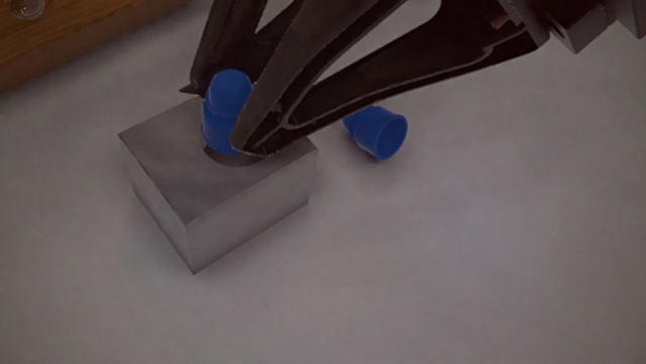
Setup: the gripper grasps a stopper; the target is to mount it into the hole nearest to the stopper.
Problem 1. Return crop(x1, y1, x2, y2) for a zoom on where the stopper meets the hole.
crop(190, 90, 330, 230)
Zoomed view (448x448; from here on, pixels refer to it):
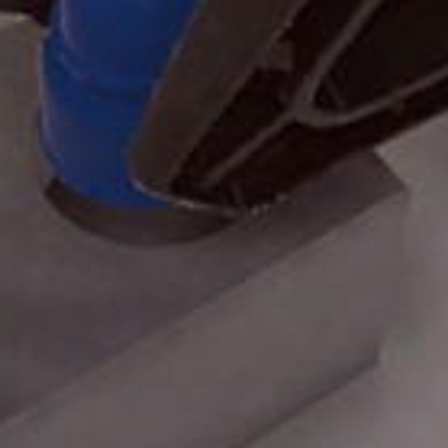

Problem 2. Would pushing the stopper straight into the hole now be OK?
Yes. It's lined up and straight, so slide it straight in.

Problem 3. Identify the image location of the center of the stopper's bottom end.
(137, 129)

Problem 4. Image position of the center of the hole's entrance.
(152, 145)

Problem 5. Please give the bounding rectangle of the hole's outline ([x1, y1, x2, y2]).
[28, 50, 274, 246]

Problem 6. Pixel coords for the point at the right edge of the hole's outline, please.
(275, 145)

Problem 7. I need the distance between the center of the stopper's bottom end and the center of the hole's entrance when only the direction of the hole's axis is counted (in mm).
4

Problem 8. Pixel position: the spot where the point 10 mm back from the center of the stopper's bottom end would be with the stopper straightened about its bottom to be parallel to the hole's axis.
(136, 52)

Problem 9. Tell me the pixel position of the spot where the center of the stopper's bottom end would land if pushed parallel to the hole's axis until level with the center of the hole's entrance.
(138, 158)
